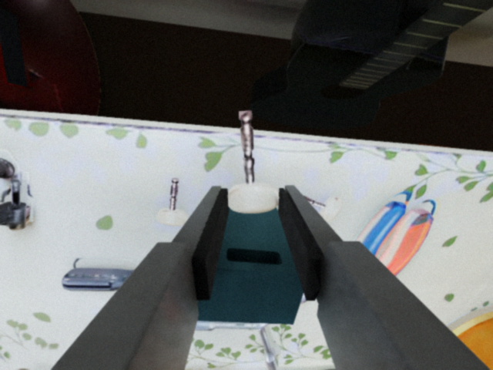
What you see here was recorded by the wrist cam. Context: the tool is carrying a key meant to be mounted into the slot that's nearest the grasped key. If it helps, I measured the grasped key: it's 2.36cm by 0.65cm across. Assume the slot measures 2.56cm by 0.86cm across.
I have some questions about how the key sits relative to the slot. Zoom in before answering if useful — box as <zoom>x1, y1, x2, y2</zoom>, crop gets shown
<zoom>110, 40, 370, 300</zoom>
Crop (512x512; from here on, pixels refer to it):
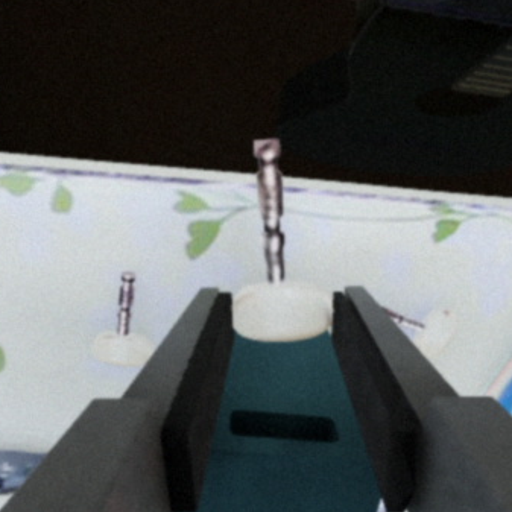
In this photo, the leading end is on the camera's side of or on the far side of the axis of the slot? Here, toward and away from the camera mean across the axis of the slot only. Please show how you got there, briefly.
Leading end at [284, 337], slot at [284, 425]
Gap along the axis ≈ 18.9 mm
Pushed straight in, it lands at [272, 403]
Its miss has a component of 19.6 px away from the camera
Scale that way ≈ 2.63 px/mm
Offset = 19.6 / 2.63 = 7.5 mm
So: Far side
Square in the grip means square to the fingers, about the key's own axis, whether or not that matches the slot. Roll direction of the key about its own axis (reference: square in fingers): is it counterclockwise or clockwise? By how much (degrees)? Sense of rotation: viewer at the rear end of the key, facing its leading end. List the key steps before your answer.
Across its leading end, its midline runs from [248, 339] to [320, 335]
Square in the fingers, that would run from [248, 339] to [320, 335]
So it's rolled about 0°
So: 0°
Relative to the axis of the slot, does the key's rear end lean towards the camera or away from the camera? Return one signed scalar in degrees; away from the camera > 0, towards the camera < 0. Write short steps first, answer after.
If it were straight, the key would be seen about 64° from end-on
It's seen about 62° from end-on
Its rear end leans 64 - 62 = 2° towards the camera, so its leading end points away from the camera
So: -2
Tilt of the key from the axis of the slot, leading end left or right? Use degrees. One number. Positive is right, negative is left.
12
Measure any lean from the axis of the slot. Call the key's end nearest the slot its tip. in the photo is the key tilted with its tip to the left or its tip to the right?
right
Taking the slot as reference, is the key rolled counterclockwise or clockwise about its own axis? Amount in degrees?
5° clockwise
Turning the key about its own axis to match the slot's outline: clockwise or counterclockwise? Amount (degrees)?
5° counterclockwise
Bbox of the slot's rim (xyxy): [229, 409, 341, 443]
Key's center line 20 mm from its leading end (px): [278, 256]
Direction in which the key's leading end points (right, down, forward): [0.07, 0.94, 0.34]
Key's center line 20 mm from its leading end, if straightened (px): [298, 256]
